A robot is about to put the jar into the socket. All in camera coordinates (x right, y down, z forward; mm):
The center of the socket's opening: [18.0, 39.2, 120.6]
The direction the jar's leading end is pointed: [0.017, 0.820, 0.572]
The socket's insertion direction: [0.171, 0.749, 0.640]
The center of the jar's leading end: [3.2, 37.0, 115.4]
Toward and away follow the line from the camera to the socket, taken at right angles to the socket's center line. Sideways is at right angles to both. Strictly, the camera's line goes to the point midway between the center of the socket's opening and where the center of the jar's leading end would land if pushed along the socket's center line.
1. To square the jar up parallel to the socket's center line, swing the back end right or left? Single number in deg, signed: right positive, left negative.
-9
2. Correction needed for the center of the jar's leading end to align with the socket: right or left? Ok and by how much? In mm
Right, 14 mm
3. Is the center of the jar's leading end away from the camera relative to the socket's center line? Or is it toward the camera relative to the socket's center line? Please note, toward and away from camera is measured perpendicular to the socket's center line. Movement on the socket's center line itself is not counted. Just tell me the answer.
Toward
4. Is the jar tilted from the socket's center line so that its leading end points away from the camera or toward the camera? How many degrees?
Toward, 5°
